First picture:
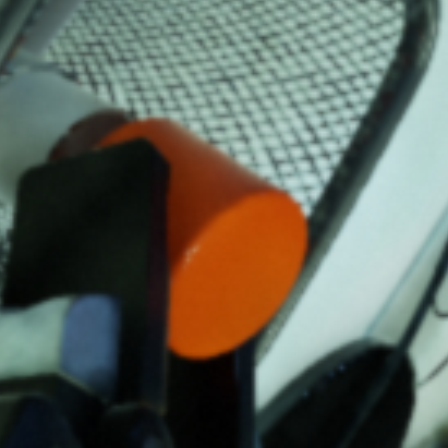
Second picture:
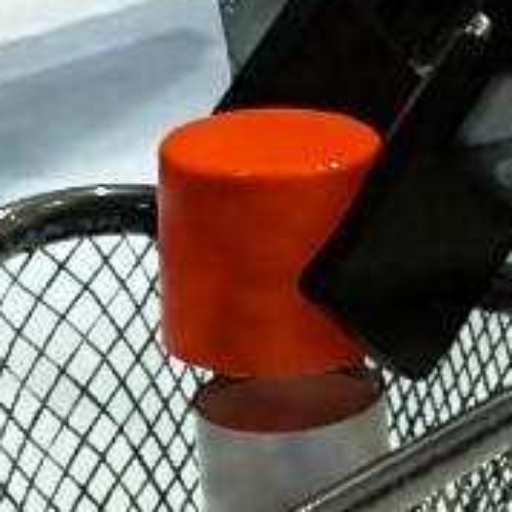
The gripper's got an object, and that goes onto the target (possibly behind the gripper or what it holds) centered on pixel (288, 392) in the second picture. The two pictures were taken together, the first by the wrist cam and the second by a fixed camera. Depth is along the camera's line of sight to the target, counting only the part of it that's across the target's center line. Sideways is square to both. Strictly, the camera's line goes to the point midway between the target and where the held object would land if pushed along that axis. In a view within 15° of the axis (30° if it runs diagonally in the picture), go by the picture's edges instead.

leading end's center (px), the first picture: (132, 197)
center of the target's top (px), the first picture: (97, 178)
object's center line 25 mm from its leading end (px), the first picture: (240, 279)
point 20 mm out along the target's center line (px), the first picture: (183, 231)
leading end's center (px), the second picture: (271, 338)
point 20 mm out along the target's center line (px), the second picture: (275, 240)
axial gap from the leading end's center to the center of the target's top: 7.0 mm
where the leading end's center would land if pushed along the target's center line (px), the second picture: (276, 390)
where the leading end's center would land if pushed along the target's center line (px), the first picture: (104, 180)
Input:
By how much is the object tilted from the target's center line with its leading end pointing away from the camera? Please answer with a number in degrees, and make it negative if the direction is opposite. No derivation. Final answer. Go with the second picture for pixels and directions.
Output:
-2
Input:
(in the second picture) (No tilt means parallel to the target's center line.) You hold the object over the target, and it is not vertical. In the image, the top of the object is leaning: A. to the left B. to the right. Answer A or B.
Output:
B
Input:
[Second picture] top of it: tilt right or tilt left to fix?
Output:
left
